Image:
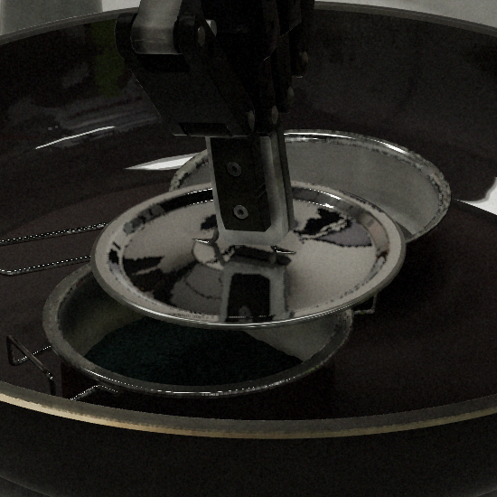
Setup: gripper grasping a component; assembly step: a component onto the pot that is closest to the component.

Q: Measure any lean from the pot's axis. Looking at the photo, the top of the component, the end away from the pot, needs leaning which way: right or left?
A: right
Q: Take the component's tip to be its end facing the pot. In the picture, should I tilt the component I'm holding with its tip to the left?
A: Yes
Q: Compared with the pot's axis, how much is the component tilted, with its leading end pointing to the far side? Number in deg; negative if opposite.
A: -1
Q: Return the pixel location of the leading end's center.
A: (248,257)
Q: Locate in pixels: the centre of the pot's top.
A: (197,312)
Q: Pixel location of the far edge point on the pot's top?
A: (198,238)
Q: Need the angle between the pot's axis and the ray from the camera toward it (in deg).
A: 60°
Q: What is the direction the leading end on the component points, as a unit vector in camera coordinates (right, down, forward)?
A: [0.05, 0.87, 0.49]
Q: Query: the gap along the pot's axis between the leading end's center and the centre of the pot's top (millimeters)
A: 20.1 mm
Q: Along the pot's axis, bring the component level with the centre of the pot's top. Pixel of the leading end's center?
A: (247,312)
